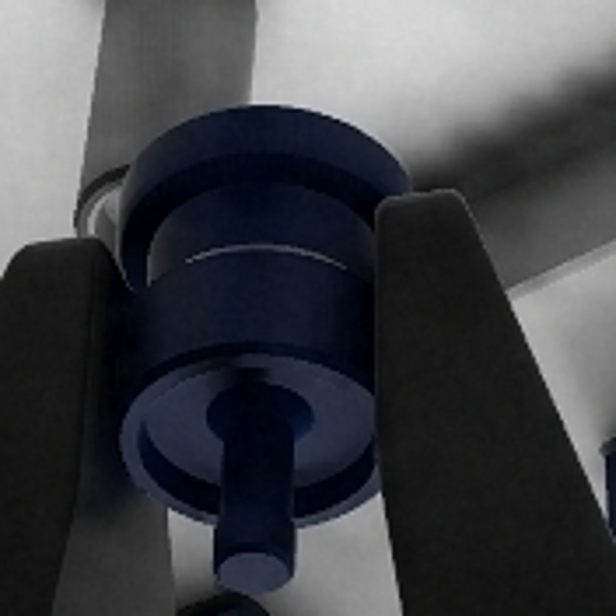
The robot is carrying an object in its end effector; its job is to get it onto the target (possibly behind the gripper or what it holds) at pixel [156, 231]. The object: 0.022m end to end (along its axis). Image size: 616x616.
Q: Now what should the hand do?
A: Shift the object 5 mm left and 4 mm to the far side. Then slide it straight on.
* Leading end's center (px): (268, 206)
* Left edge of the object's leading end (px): (118, 195)
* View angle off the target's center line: 44°
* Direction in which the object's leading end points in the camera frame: [0.03, -0.74, 0.67]
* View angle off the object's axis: 46°
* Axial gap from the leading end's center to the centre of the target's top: 2 mm
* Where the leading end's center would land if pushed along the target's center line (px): (270, 178)
